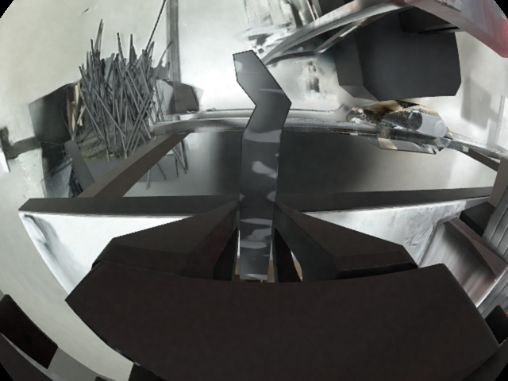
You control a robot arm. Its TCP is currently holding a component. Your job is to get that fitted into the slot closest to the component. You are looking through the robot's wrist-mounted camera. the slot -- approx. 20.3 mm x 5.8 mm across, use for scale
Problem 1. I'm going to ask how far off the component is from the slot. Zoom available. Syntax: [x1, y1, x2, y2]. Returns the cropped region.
[190, 190, 310, 310]
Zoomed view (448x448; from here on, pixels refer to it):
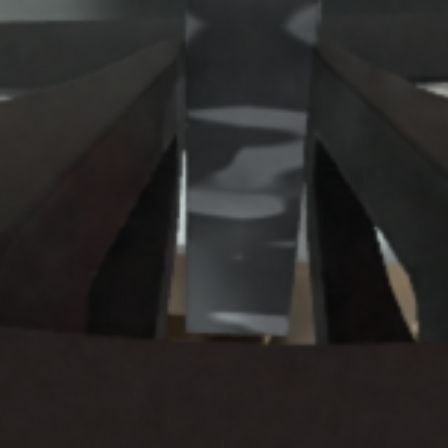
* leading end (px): [236, 328]
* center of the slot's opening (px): [212, 328]
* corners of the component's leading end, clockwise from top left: [186, 319], [287, 323], [287, 337], [185, 334]
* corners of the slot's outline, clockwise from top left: [156, 312], [268, 319], [270, 343], [154, 337]
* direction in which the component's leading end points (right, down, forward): [-0.03, 0.89, 0.45]
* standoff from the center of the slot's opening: 0.7 mm
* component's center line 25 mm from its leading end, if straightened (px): [254, 229]
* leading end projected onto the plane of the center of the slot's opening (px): [236, 331]

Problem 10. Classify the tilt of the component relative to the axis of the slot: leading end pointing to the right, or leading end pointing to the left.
right

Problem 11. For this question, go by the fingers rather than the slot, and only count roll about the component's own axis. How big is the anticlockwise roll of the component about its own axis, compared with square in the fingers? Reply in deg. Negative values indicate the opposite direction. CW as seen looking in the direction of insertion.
-0.5
